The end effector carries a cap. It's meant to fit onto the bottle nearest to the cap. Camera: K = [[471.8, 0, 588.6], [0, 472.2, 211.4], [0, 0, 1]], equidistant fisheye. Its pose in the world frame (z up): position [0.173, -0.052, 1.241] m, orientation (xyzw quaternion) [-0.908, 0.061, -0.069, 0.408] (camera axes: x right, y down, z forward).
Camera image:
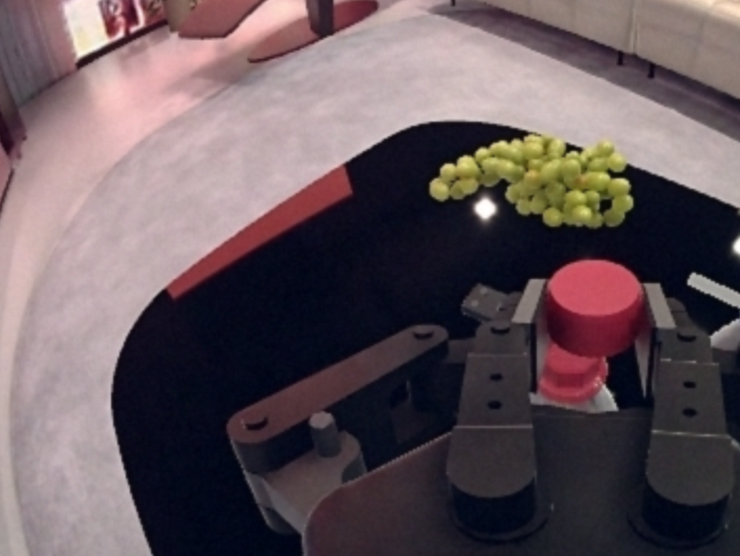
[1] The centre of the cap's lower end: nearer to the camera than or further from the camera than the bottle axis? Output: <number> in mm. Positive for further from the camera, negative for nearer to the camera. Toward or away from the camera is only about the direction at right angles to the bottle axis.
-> -7

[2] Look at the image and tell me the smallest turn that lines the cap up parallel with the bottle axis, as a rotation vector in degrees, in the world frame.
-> [12, 1, 0]

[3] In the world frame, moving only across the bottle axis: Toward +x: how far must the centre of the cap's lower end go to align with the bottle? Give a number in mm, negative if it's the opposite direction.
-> -5

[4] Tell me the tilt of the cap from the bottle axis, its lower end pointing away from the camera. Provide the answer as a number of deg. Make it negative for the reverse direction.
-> -11

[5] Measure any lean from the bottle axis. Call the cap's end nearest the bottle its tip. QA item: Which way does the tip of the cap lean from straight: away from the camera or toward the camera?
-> The tip leans 11° toward the camera.

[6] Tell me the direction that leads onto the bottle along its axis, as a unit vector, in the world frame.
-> [0.00, 0.00, -1.00]

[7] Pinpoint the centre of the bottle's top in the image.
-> [569, 346]

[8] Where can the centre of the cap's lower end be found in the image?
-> [593, 324]

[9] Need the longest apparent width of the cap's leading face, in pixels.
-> 93

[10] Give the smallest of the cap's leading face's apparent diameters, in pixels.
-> 64

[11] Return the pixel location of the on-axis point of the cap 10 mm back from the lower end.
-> [594, 300]

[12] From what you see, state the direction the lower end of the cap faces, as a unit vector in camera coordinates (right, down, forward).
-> [-0.02, 0.87, 0.50]

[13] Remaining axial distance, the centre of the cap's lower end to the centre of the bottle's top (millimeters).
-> 26 mm

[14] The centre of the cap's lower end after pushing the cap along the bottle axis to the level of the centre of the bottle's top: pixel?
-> [587, 364]

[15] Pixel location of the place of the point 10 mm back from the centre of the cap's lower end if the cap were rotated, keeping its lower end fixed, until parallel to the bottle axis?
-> [595, 305]
